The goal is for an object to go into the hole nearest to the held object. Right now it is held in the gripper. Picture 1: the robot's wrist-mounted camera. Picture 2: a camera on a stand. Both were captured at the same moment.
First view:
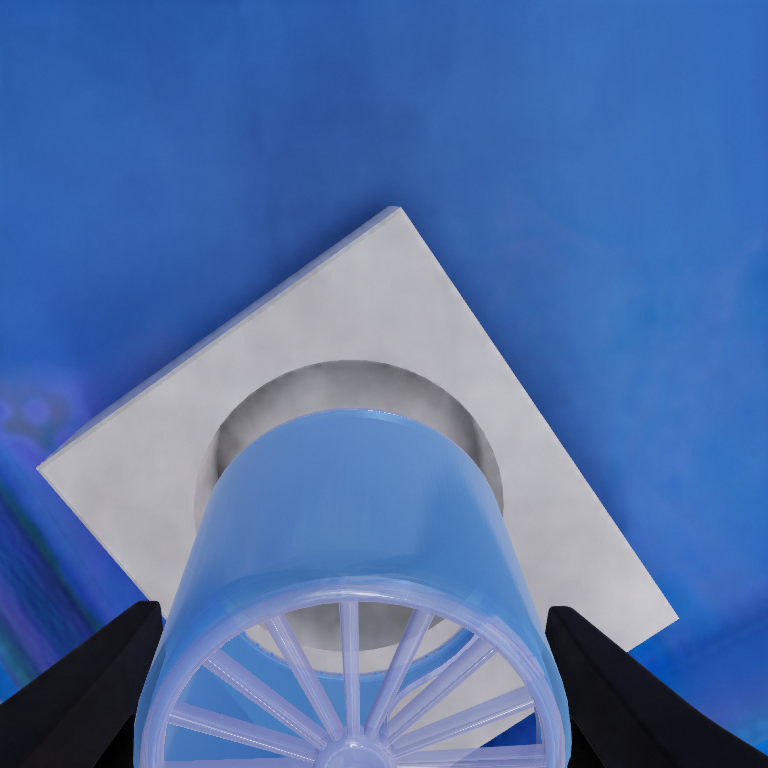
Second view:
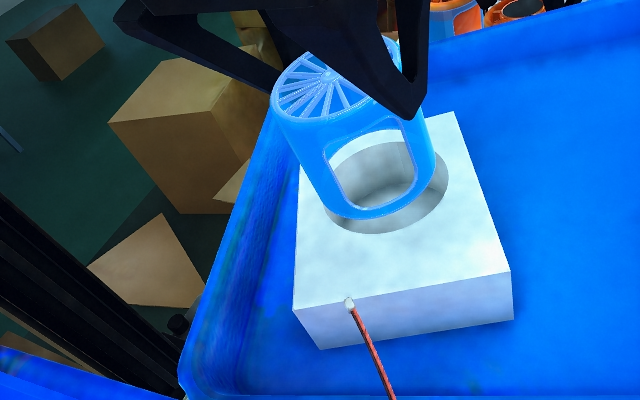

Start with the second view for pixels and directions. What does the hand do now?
Tilt the object's tail end 4° to the right and 3° away from the viewer, pivoting on its leading end. Shift the object 2 mm to the right and 2 mm away from the viewer. Then push it straight in.
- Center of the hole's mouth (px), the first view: [350, 511]
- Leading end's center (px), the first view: [352, 550]
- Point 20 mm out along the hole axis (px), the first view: [352, 554]
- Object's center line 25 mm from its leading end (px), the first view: [353, 629]
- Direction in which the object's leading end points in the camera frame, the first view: [-0.04, -0.30, 0.95]
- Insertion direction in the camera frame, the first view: [-0.06, -0.22, 0.97]
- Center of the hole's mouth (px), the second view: [382, 183]
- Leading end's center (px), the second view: [374, 170]
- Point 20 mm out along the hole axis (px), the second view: [372, 152]
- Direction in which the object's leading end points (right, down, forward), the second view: [0.37, 0.62, 0.69]
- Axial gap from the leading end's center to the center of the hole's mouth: 12 mm
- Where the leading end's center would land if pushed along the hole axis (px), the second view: [380, 188]
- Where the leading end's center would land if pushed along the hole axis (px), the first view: [351, 525]
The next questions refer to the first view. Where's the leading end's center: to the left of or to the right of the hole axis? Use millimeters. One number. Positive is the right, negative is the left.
0
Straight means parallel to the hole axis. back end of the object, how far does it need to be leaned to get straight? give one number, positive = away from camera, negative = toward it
-5°
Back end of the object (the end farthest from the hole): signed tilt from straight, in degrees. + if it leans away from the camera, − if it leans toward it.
5°
